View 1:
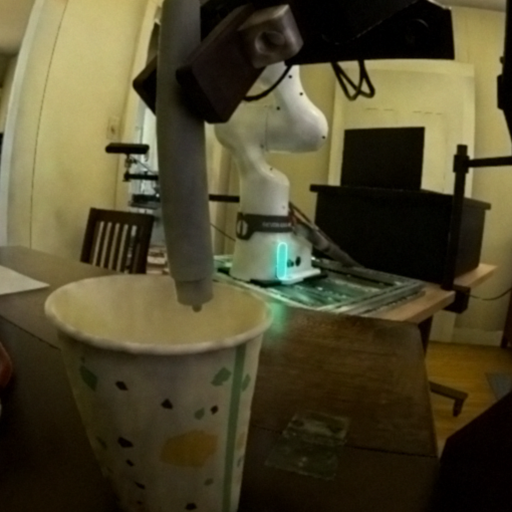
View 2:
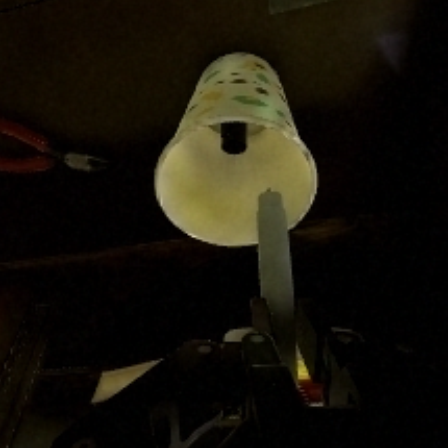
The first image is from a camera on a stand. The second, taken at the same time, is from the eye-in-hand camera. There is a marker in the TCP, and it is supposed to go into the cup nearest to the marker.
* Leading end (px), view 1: x=197, y=311
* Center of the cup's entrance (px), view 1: x=159, y=302
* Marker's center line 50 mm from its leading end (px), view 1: x=182, y=172
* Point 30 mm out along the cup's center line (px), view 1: x=160, y=224
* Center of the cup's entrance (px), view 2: x=235, y=192
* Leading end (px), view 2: x=269, y=188
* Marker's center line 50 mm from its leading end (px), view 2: x=275, y=272
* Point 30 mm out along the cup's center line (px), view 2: x=235, y=231
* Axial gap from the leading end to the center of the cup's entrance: 0.1 mm
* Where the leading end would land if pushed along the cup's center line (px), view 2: x=269, y=188
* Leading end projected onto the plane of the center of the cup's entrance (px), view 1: x=197, y=312

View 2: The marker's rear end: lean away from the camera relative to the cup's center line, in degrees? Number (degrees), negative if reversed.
14.4

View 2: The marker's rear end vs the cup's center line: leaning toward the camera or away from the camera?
Away

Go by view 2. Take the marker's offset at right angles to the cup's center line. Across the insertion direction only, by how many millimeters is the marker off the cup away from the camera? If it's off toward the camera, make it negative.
-1.9 mm

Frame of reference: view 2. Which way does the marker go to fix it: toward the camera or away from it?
Away from the camera, 1.9 mm.

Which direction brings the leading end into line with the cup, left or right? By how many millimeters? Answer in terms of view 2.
Left, 18.3 mm

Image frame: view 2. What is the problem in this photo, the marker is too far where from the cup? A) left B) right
B

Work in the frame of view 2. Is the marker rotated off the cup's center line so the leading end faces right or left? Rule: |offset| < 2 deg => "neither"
neither
